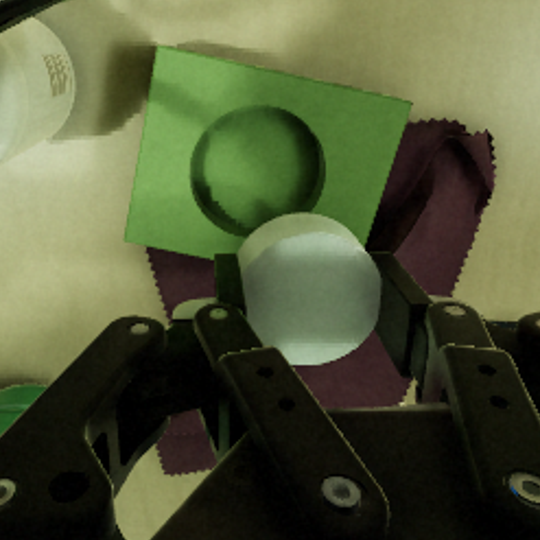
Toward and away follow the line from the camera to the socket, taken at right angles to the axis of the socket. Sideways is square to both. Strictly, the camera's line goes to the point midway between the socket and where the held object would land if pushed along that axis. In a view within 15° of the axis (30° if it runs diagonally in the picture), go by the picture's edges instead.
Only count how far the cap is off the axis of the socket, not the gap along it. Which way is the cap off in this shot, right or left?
It's off to the right.
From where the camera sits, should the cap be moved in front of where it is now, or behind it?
in front
